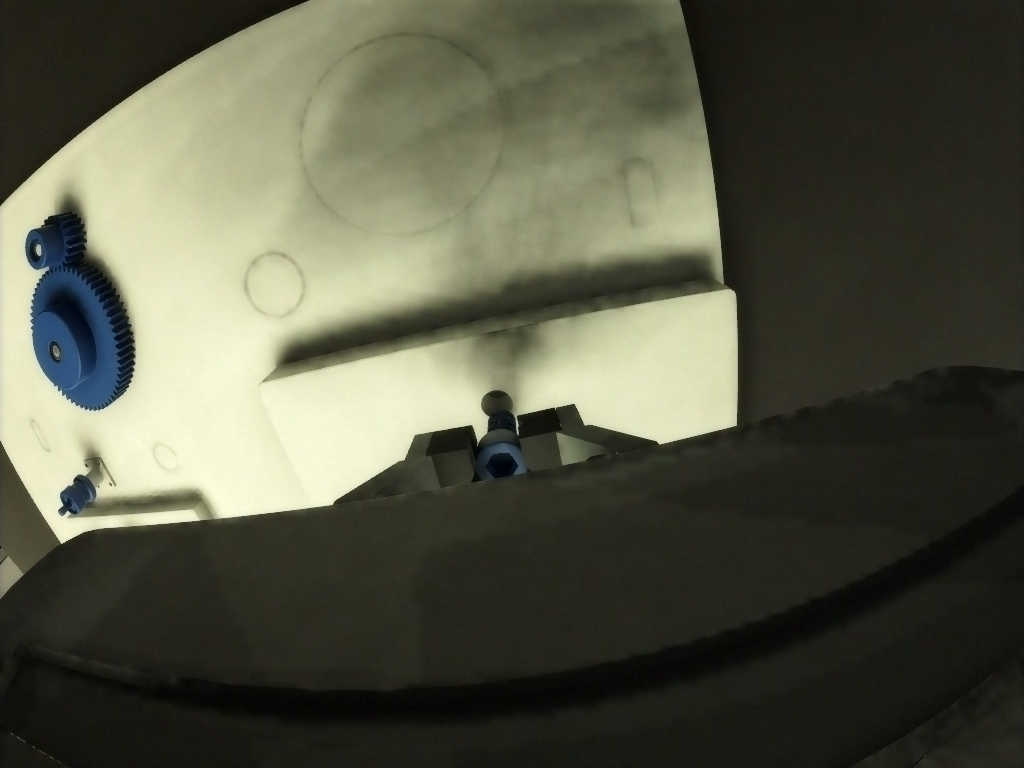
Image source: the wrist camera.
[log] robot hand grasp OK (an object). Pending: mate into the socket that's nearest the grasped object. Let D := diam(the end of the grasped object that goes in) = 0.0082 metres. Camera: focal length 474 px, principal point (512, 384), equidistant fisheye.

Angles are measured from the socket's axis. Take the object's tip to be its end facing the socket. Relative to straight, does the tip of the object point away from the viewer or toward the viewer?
away
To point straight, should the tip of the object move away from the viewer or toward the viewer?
toward
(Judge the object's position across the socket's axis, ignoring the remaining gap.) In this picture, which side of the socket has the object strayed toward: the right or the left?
It has strayed toward the right.
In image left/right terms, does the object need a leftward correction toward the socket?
Yes
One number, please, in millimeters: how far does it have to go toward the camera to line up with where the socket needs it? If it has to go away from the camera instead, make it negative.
+3.8 mm
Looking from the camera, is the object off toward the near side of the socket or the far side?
Far side
